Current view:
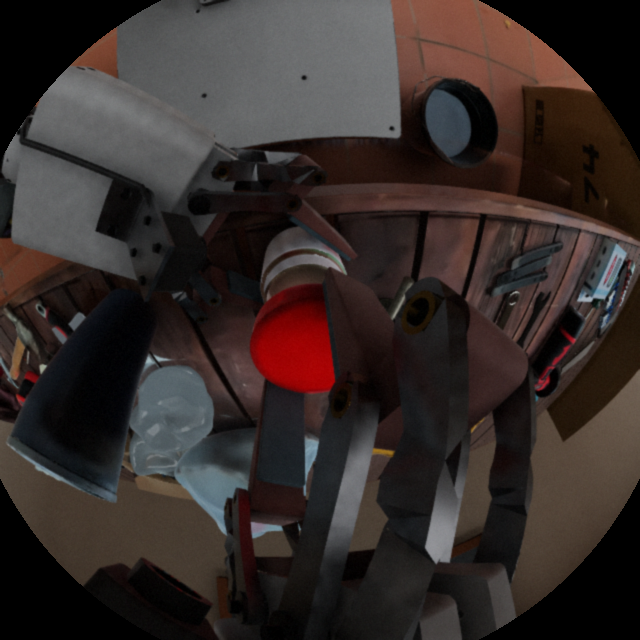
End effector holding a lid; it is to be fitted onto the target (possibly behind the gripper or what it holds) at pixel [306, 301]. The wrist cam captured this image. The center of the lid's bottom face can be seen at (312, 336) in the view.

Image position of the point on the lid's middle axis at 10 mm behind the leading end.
(313, 350)
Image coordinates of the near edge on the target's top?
(301, 263)
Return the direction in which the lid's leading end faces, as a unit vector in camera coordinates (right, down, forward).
[-0.07, -0.56, 0.83]
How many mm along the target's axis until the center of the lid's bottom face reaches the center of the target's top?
34.2 mm
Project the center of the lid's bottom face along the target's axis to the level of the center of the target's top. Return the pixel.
(306, 295)
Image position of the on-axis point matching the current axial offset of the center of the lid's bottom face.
(311, 342)
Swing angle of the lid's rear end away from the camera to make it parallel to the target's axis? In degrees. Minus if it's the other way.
6
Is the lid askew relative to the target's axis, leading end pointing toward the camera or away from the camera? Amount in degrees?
6 degrees away
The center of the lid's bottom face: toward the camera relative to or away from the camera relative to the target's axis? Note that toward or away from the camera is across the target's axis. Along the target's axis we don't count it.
toward
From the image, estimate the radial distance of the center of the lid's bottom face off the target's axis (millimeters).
4.4
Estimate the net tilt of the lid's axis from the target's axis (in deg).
7
